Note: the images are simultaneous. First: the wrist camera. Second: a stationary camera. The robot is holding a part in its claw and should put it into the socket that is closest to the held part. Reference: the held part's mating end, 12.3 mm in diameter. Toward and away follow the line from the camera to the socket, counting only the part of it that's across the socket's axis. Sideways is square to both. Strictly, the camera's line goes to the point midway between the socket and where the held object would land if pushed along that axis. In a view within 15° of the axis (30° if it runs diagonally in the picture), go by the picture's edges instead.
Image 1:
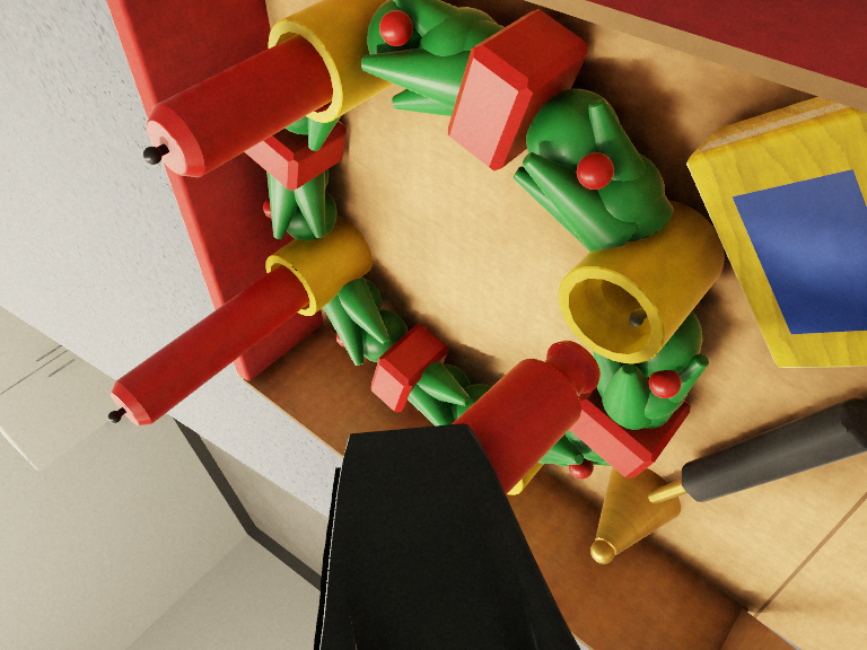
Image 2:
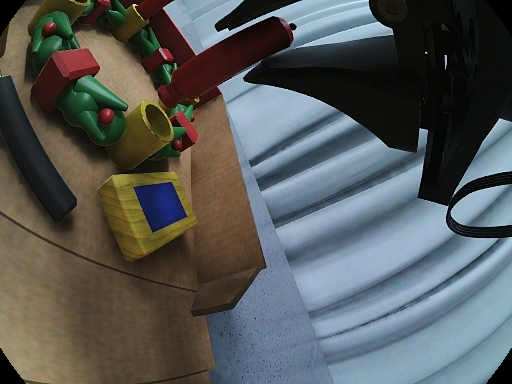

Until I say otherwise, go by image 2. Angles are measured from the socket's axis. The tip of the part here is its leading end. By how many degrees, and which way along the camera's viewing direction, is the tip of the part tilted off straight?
3° toward the camera

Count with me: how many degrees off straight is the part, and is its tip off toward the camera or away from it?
3 degrees, toward the camera.

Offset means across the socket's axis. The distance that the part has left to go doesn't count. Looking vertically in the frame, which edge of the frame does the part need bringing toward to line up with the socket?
The bottom edge

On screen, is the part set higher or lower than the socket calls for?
higher

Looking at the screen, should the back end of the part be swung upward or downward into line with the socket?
downward

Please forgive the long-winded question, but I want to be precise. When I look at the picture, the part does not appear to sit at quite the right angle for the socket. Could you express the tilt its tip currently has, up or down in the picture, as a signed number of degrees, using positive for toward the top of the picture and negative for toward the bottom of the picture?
-2°

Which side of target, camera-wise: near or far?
Near.

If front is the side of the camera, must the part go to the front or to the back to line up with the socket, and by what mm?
To the back, 1.4 mm.

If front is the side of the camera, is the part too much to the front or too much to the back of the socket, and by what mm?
Too much to the front, 1.4 mm.
